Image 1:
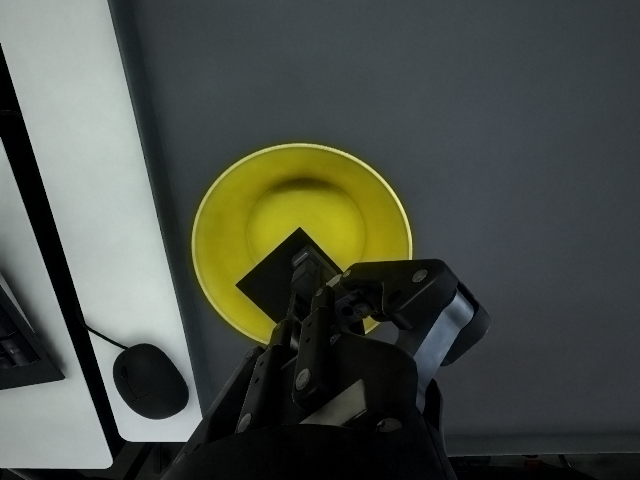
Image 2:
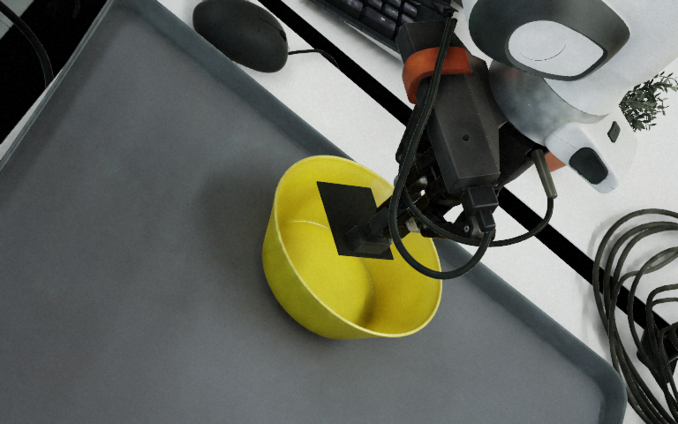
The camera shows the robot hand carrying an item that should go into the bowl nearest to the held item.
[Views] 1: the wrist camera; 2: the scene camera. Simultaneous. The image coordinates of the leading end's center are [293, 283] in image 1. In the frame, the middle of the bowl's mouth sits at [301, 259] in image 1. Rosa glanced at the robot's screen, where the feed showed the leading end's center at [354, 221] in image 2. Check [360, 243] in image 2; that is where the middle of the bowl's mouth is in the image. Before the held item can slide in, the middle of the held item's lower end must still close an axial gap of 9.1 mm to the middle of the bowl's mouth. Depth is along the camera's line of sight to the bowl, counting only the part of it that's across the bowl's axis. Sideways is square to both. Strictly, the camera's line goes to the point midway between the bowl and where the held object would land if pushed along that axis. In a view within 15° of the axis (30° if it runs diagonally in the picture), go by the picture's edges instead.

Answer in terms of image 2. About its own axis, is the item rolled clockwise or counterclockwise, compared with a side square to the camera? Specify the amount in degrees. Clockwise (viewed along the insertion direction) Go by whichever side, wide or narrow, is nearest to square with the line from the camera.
33° clockwise

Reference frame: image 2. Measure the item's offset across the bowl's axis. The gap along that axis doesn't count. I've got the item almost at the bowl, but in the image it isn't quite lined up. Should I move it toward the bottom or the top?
bottom

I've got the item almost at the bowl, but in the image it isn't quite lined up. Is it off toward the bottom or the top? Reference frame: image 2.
top

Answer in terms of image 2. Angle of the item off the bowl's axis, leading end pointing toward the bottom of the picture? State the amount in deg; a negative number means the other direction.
-1

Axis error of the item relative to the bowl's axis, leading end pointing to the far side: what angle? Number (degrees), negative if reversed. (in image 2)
0
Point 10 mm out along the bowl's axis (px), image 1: [300, 263]
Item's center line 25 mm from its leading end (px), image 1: [290, 298]
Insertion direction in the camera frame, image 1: [0.02, -0.29, 0.96]
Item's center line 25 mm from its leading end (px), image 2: [372, 206]
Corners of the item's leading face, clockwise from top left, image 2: [315, 182], [369, 188], [392, 260], [338, 255]
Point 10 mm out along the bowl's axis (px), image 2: [367, 237]
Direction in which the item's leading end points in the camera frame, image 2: [-0.59, 0.50, 0.63]
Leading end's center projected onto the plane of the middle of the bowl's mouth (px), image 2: [348, 226]
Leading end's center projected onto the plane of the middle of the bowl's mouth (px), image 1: [295, 278]

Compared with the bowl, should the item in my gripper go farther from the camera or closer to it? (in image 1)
It should go closer to the camera.

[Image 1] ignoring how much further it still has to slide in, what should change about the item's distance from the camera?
make it closer

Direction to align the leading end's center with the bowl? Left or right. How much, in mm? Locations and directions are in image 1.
1.7 mm right

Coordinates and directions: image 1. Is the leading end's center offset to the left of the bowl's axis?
Yes
